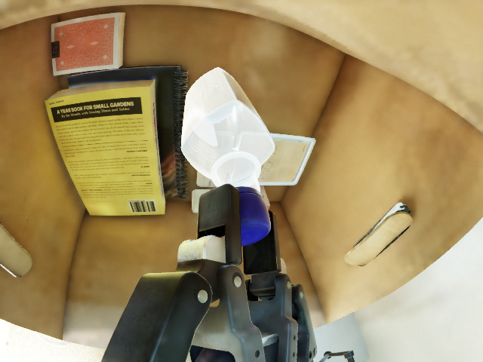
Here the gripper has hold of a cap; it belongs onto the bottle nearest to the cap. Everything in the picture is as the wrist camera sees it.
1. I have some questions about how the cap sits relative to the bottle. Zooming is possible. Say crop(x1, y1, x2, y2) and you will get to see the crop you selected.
crop(190, 160, 290, 260)
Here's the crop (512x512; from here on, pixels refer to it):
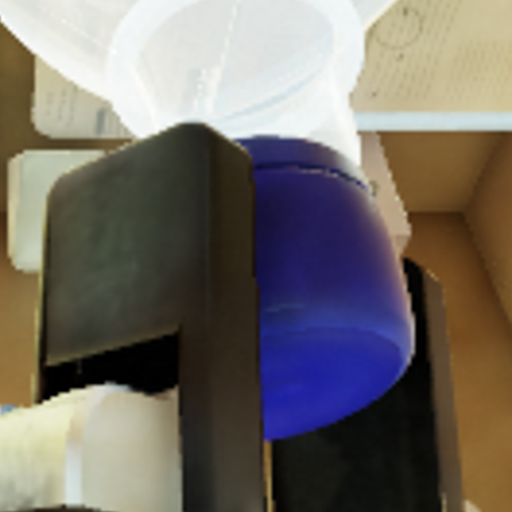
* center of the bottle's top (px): [266, 170]
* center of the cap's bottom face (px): [237, 217]
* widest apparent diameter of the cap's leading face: 268 px
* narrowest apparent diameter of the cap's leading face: 151 px
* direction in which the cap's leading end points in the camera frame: [-0.21, -0.74, 0.64]
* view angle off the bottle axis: 48°
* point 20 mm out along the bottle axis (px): [303, 307]
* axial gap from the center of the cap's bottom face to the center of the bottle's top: 0.005 m

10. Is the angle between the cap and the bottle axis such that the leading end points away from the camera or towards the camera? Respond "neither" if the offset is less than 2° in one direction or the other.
towards

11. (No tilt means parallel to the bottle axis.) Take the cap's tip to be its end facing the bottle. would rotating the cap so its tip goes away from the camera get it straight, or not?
yes
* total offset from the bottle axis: 0.005 m
